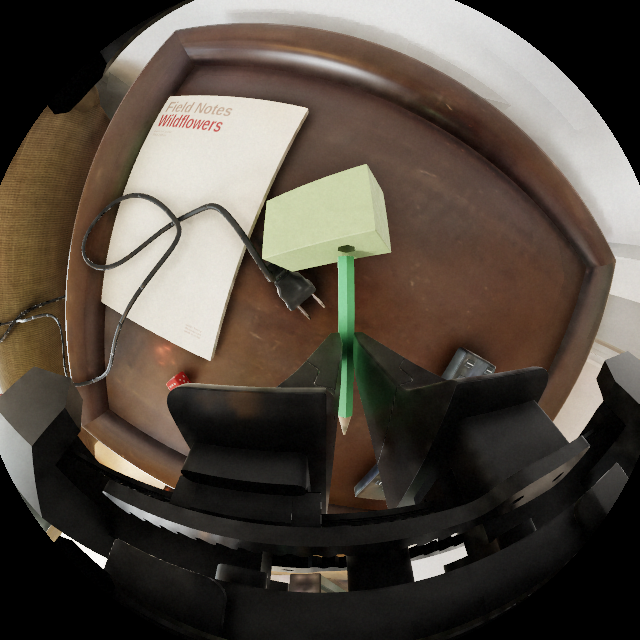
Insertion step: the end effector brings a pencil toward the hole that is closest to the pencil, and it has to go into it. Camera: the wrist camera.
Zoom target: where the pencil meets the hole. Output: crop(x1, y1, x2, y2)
crop(300, 230, 400, 330)
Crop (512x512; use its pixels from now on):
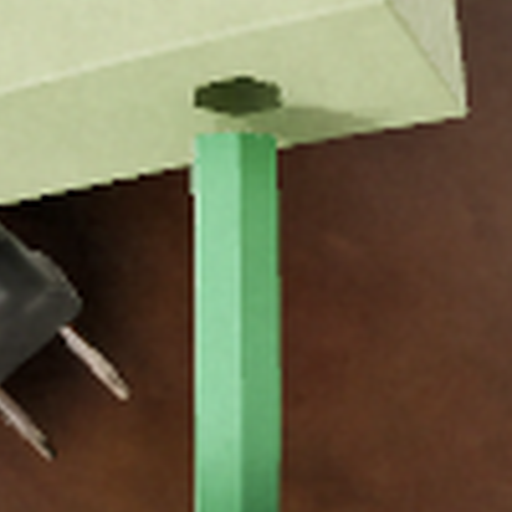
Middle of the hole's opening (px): [239, 97]
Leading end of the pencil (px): [233, 137]
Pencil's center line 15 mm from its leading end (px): [236, 309]
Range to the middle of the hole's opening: 10.5 cm
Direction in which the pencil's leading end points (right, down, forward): [-0.01, -0.99, -0.12]
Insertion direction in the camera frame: [-0.01, -0.99, 0.12]
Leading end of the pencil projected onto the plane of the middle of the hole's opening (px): [232, 112]
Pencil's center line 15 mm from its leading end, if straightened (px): [240, 303]

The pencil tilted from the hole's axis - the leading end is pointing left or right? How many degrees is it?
1° right

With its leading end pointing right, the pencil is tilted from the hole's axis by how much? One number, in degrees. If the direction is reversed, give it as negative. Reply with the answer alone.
1

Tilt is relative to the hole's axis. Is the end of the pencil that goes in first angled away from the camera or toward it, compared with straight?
toward

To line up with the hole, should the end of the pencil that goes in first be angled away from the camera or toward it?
away

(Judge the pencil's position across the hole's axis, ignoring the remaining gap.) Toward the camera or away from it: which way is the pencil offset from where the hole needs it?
Away

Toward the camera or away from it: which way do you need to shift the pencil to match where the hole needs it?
Toward
